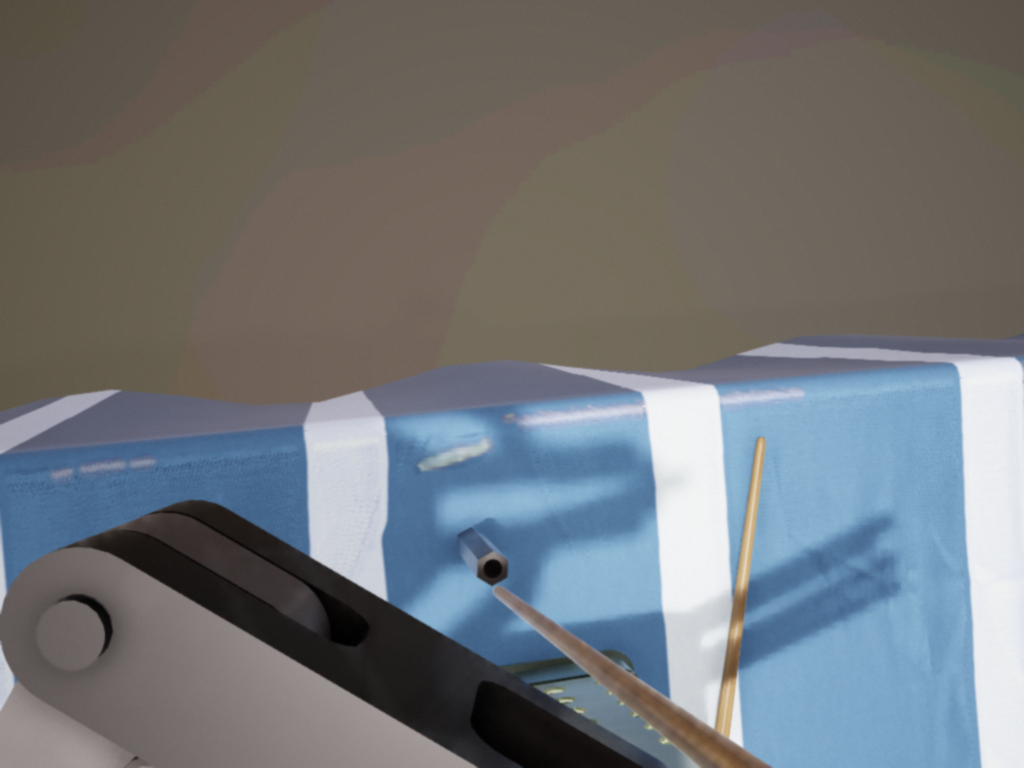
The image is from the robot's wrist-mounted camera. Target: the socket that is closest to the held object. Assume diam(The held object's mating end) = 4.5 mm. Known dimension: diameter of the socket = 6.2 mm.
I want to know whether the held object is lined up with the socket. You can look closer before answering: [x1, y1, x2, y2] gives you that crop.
[440, 520, 540, 620]
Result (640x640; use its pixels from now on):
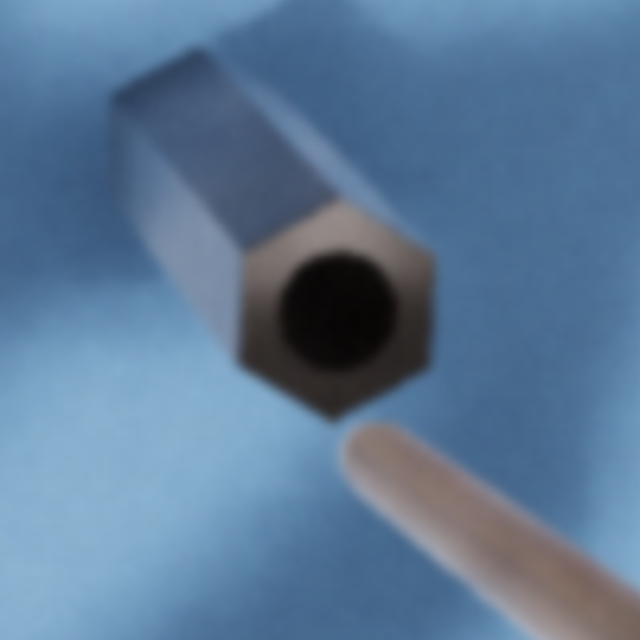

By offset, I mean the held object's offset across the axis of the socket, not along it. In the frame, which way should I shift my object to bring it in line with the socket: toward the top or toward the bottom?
top

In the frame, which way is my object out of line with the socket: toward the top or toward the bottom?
bottom

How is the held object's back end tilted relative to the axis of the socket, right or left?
right

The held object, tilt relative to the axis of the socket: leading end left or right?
left
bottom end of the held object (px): (366, 450)
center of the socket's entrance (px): (337, 311)
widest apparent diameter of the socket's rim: 123 px
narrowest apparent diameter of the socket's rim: 118 px
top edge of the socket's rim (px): (337, 250)
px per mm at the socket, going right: 19.1
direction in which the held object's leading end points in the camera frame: [-0.28, 0.00, 0.96]
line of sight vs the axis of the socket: 14°
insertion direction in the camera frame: [-0.18, -0.01, 0.98]

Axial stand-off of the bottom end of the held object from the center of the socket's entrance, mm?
Unclear from nearly end-on: roughly 6 to 41 mm. A side view would help.
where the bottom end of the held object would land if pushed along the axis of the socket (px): (324, 397)
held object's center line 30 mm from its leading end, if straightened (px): (474, 588)
